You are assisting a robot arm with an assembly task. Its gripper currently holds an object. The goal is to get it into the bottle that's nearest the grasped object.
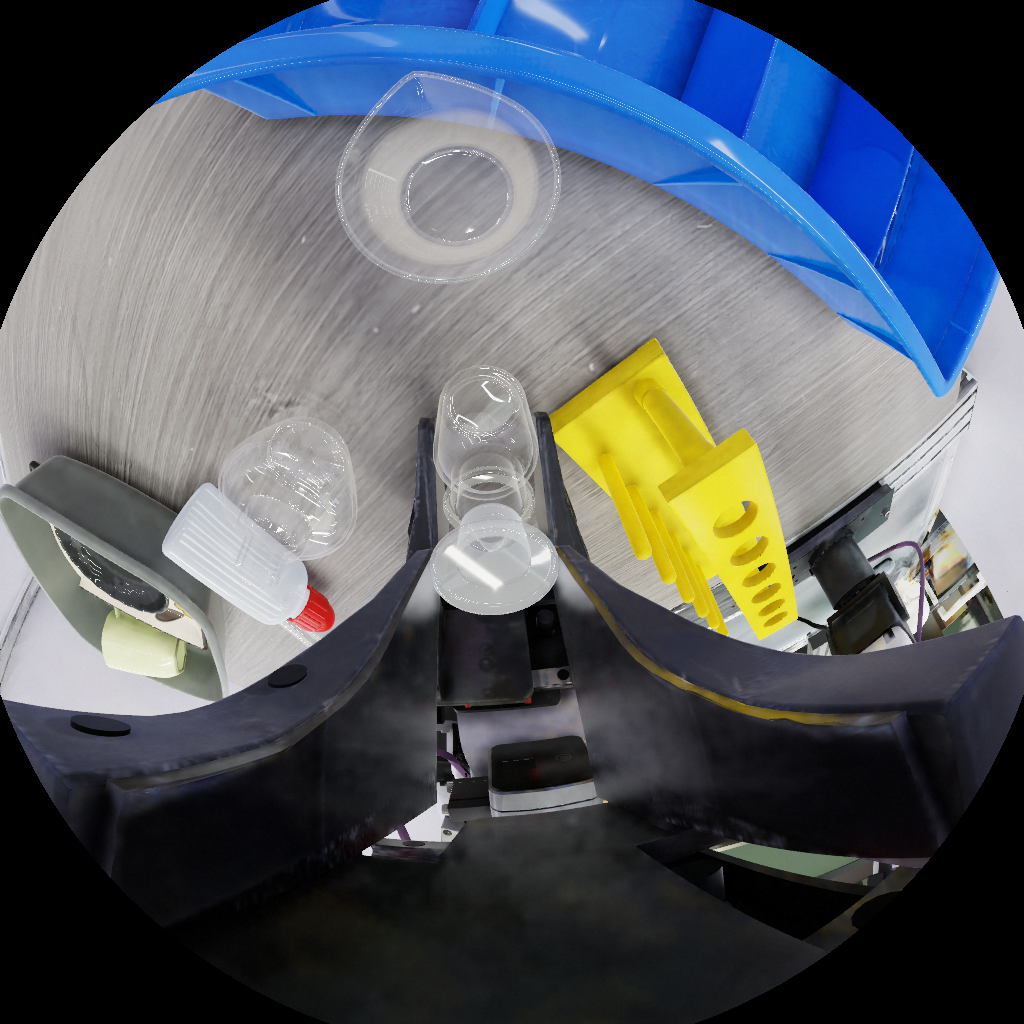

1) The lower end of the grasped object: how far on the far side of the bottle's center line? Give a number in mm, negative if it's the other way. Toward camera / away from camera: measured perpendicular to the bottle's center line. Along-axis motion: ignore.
0
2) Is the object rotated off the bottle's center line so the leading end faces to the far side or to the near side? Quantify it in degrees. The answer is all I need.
9° to the far side
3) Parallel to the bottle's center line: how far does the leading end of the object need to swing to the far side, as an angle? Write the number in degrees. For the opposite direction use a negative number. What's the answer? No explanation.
-9
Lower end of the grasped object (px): (491, 528)
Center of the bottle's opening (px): (489, 508)
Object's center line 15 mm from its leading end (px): (493, 559)
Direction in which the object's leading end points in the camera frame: [-0.09, -0.59, 0.80]
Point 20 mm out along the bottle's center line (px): (492, 551)
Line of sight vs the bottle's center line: 44°
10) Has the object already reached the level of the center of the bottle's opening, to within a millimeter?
No
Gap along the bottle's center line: 10 mm
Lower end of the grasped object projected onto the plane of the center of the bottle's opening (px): (489, 508)
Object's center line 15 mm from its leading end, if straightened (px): (493, 564)
